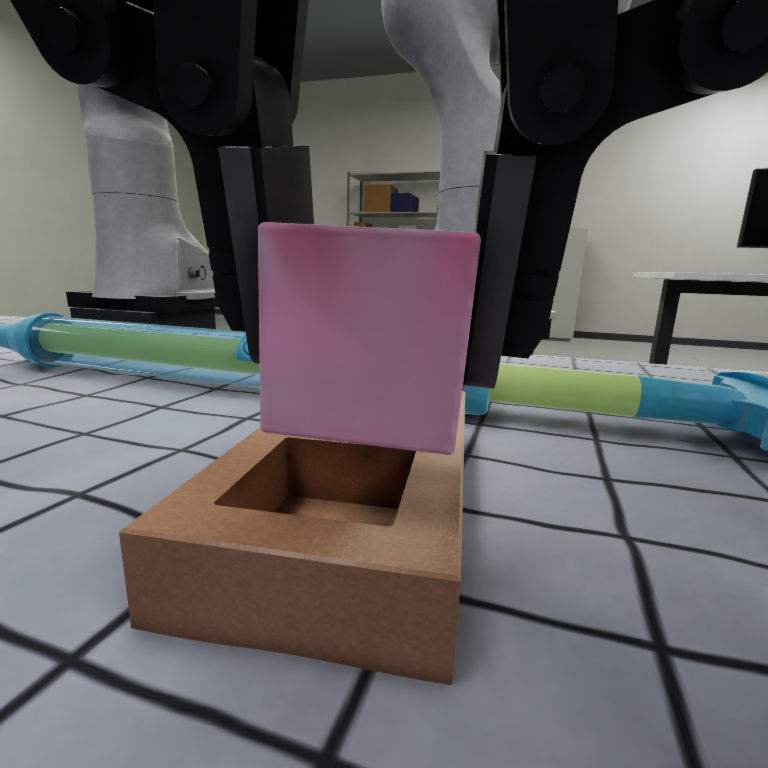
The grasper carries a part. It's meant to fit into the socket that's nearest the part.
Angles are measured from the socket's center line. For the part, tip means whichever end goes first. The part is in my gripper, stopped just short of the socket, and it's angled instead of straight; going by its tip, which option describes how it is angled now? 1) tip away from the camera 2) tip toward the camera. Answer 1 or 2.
1

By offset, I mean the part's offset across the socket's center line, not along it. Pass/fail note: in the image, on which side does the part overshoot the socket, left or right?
Right

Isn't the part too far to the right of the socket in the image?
Yes

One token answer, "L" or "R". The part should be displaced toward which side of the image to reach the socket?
L

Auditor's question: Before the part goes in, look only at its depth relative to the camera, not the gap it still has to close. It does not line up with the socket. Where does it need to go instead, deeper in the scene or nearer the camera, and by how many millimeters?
Deeper in the scene, 7.1 mm

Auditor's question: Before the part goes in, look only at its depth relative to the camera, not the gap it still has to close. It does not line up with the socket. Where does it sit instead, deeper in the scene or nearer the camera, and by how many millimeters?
Nearer the camera, 7.1 mm

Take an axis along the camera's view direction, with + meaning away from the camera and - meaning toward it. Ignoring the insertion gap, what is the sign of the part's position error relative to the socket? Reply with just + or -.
-
